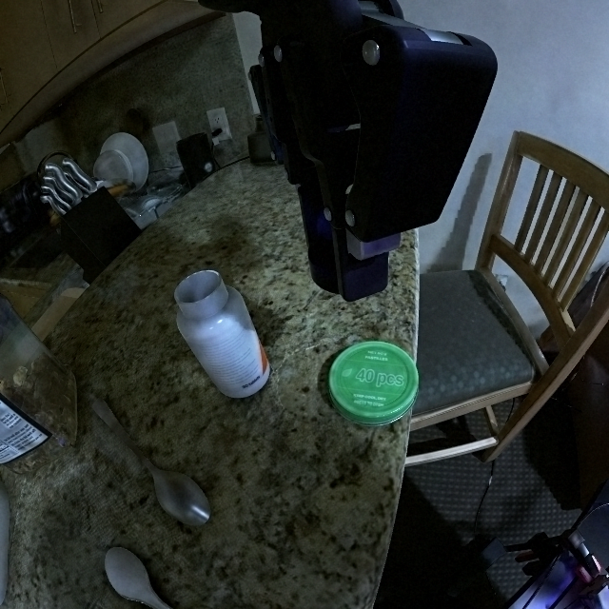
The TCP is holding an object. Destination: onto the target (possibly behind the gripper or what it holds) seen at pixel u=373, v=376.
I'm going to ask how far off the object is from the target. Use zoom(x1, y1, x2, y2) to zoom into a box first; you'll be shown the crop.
zoom(270, 190, 510, 430)
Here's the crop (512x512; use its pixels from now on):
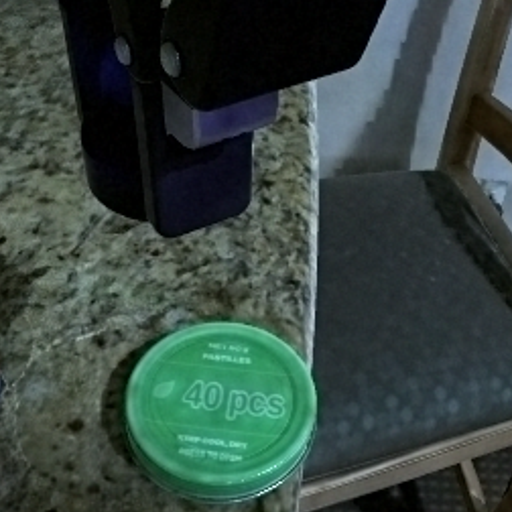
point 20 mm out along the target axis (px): (221, 364)
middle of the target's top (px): (220, 396)
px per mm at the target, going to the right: 2.8
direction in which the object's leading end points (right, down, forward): [0.15, 0.72, 0.68]
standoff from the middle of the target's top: 103 mm
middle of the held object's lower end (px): (169, 168)
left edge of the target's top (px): (123, 397)
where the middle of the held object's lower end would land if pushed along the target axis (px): (182, 400)

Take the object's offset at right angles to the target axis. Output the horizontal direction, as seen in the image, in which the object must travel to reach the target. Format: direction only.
right

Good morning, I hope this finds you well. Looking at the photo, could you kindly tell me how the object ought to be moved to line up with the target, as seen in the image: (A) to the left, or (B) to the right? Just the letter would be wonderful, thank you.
B
